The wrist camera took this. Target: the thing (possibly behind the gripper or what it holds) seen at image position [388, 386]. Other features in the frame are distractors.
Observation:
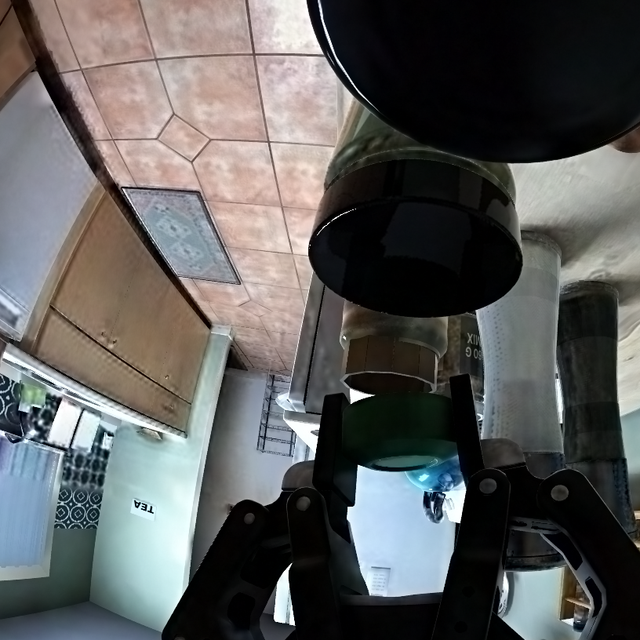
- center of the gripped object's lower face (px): [400, 413]
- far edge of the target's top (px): [387, 397]
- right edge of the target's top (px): [436, 390]
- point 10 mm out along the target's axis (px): [385, 412]
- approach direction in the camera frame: [0.09, -0.84, 0.53]
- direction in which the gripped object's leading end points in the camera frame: [-0.05, -0.77, 0.64]
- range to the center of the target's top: 14.9 cm
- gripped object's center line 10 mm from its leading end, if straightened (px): [398, 441]
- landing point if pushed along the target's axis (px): [403, 386]
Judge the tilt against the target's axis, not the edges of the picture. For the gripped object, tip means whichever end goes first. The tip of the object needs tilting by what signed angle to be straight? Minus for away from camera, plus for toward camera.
+8.2°
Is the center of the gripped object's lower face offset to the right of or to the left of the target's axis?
right
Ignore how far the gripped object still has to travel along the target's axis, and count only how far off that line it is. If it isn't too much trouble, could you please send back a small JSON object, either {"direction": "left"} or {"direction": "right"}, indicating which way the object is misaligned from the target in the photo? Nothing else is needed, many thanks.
{"direction": "right"}
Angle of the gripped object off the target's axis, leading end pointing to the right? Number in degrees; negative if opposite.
-7.7
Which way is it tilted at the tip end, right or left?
left
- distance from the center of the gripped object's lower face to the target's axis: 5.8 mm
